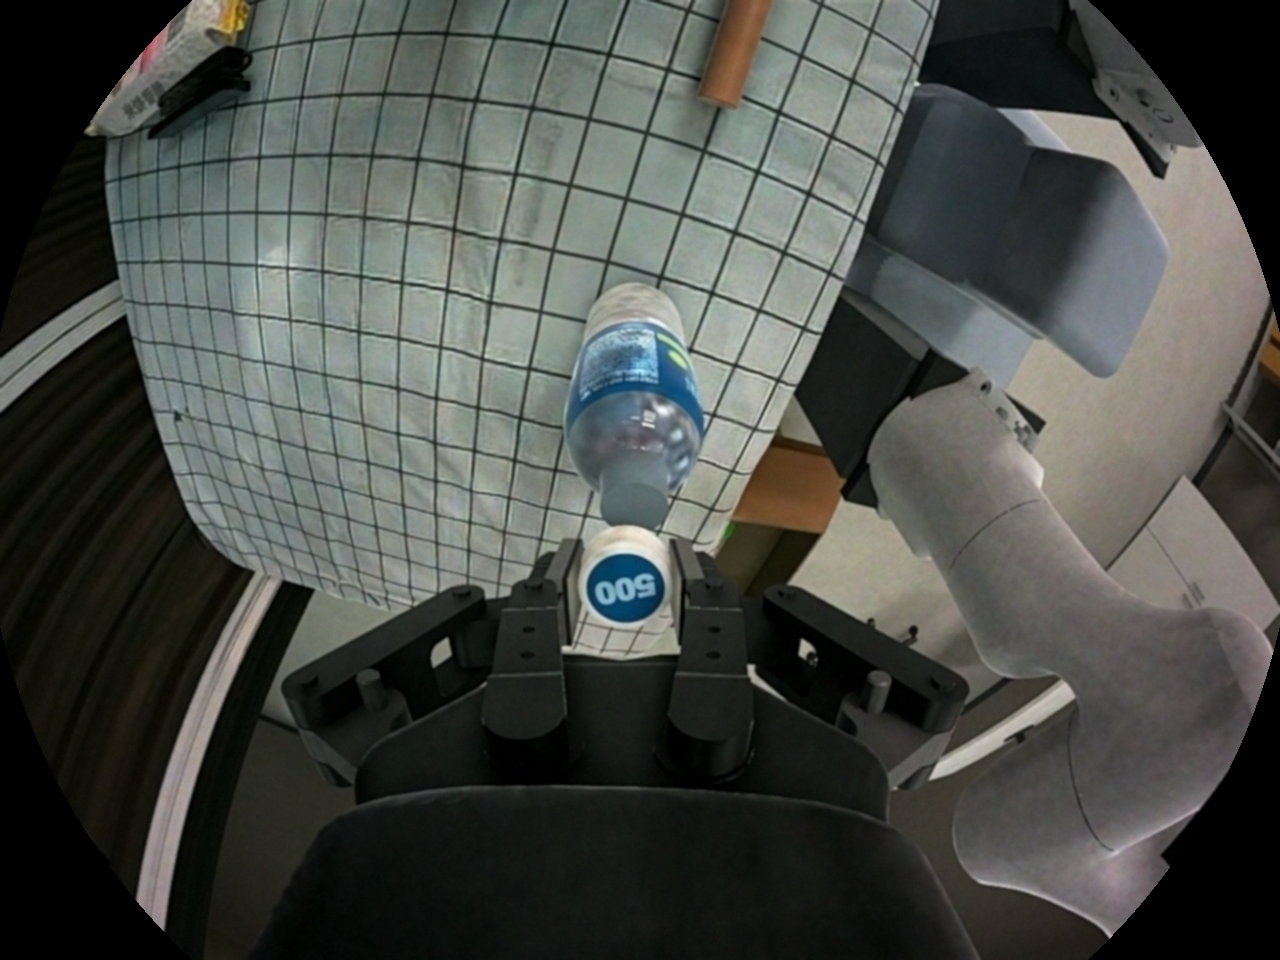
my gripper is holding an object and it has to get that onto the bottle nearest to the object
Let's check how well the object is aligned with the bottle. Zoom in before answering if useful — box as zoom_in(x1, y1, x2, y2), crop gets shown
zoom_in(520, 450, 740, 670)
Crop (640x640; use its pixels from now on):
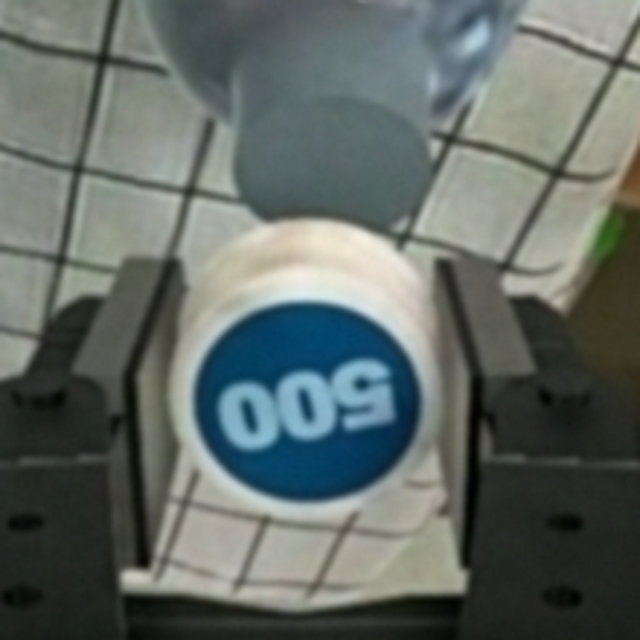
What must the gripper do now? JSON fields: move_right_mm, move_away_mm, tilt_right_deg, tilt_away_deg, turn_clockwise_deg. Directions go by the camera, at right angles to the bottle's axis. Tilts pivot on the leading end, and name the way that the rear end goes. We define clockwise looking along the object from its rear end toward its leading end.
{"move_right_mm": 2.9, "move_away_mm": -10.9, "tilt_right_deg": 0, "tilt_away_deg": 27, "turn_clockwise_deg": 0}
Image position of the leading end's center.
[308, 342]
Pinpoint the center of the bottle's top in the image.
[333, 172]
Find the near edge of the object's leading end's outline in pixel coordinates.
[308, 218]
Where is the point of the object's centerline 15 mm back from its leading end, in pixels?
[307, 397]
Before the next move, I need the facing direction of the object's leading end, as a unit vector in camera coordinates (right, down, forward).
[-0.02, -0.22, 0.98]
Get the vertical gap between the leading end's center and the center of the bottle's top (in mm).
18.1 mm
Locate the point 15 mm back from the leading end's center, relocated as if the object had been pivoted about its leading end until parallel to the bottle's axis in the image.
[307, 444]
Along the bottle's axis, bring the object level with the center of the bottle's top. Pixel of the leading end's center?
[309, 234]
